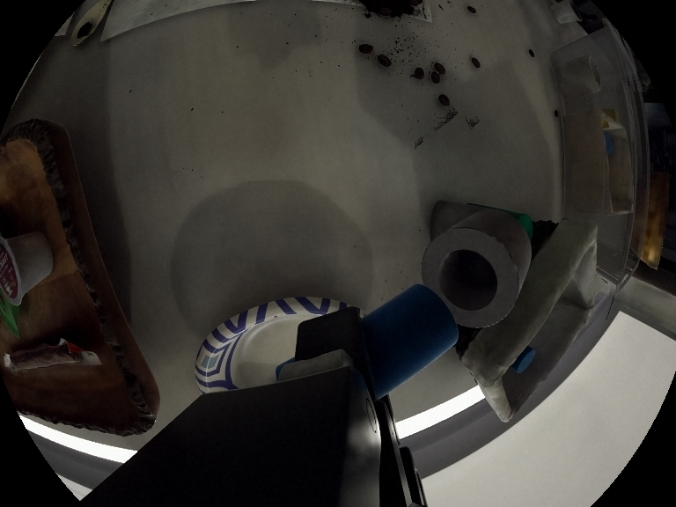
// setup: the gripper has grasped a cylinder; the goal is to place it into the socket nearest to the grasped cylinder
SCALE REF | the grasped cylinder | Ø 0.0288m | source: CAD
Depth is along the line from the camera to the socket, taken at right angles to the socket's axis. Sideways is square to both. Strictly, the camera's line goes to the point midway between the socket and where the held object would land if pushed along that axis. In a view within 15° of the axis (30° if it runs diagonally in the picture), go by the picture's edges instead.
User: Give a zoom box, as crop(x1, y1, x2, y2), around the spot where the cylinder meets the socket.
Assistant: crop(320, 180, 550, 410)
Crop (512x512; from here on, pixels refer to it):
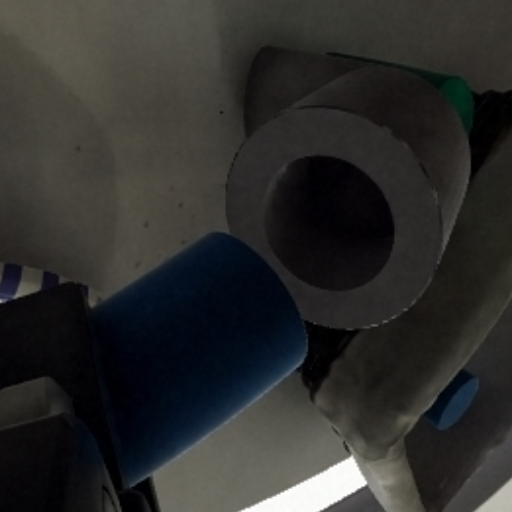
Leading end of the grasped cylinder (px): (252, 299)
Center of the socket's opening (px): (325, 226)
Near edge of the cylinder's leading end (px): (274, 269)
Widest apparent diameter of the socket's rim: 143 px
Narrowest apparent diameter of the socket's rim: 123 px
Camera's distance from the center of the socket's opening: 12.6 cm
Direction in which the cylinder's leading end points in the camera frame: [0.86, -0.47, 0.20]
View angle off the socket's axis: 33°
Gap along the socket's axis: 33.9 mm
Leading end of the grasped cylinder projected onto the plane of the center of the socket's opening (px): (325, 223)

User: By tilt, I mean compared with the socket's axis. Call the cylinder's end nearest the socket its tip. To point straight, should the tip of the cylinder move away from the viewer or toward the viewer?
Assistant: away

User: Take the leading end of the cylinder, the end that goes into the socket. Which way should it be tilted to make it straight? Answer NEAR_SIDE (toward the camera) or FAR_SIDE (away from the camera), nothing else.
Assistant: FAR_SIDE
